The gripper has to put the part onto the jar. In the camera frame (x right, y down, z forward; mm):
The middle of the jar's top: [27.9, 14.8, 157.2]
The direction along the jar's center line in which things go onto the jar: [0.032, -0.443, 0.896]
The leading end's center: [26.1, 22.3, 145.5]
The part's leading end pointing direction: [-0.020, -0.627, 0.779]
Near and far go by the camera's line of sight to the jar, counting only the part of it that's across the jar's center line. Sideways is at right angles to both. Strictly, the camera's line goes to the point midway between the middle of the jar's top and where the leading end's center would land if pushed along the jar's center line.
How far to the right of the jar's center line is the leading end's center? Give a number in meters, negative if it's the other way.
-0.002
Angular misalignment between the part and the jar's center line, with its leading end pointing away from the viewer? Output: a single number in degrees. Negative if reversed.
-13
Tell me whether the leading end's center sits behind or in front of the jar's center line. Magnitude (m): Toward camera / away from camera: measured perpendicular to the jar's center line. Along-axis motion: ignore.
0.001 m behind
